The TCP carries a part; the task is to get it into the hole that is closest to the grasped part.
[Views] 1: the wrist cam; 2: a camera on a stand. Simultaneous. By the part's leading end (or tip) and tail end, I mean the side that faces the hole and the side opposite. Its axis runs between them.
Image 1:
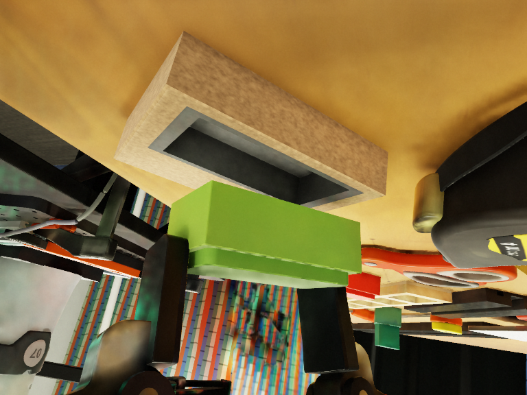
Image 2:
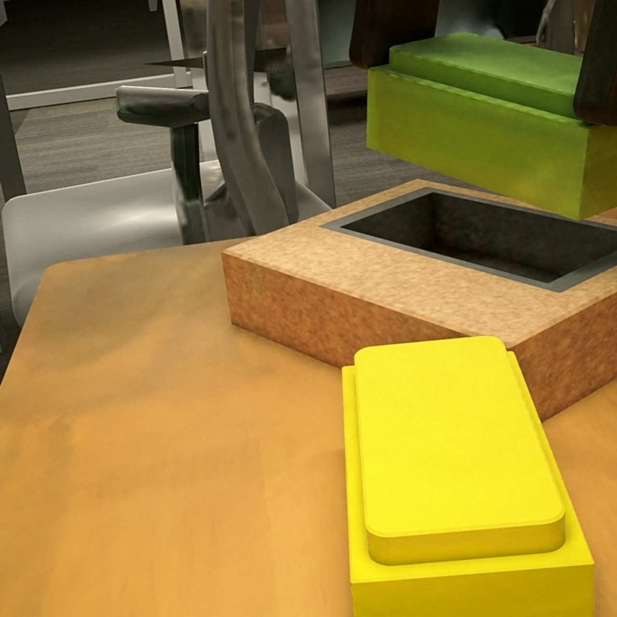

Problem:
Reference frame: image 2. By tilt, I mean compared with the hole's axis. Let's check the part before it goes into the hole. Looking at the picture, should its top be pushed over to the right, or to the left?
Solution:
Left
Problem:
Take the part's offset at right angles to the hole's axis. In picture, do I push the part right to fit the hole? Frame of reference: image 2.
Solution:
No
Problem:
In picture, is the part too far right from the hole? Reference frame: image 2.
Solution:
Yes
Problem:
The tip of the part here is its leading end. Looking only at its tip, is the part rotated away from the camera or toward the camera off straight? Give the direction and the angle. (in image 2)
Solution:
Away from the camera, 3°
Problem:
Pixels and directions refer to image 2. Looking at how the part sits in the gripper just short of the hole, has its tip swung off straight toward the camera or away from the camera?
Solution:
Its tip has swung 3° away from the camera.
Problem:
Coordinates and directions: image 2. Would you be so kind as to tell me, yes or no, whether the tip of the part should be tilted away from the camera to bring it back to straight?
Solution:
No
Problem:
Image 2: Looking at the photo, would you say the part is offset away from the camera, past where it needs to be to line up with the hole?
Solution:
No
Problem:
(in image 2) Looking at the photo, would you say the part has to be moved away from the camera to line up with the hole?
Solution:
Yes
